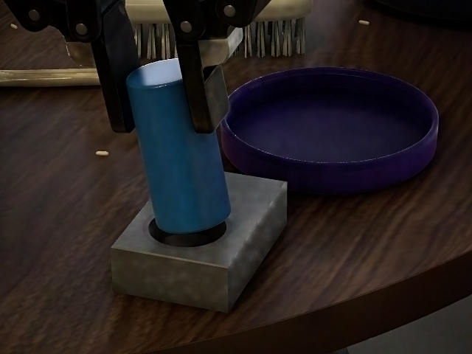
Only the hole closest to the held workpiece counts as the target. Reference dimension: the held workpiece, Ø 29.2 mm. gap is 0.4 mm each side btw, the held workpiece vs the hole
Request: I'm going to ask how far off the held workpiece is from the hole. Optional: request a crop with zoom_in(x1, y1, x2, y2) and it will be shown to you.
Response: zoom_in(70, 40, 330, 300)
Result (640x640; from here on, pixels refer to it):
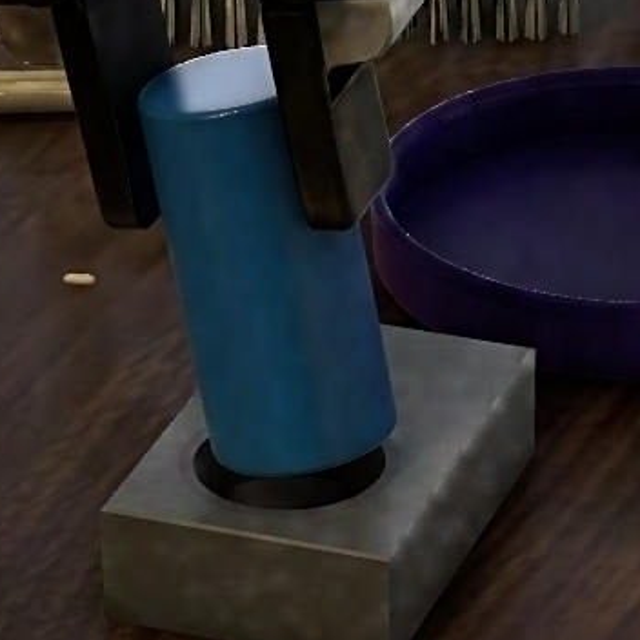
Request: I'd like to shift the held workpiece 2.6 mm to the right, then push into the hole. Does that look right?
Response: Not yet. That move goes the wrong way. Tilt the held workpiece's top 9.8° to the right and 6.2° toward the viewer, pivoting on its bottom. Move the held workpiece 2.6 mm to the left. Then slide it straight in.
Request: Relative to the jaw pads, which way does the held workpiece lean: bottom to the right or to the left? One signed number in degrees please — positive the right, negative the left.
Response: +1.5
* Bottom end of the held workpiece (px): (305, 437)
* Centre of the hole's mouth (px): (289, 461)
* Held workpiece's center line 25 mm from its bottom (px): (275, 290)
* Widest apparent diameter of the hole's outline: 192 px
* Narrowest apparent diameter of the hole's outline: 95 px
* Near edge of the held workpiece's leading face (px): (305, 476)
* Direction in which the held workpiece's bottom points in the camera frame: [0.18, 0.91, 0.38]
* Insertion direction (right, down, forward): [0.01, 0.88, 0.48]
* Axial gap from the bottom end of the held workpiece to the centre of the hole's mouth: 3.9 mm
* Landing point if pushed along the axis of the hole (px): (306, 459)
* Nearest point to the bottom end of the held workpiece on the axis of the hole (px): (288, 439)
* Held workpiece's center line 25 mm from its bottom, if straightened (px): (303, 295)
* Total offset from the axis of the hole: 2.7 mm
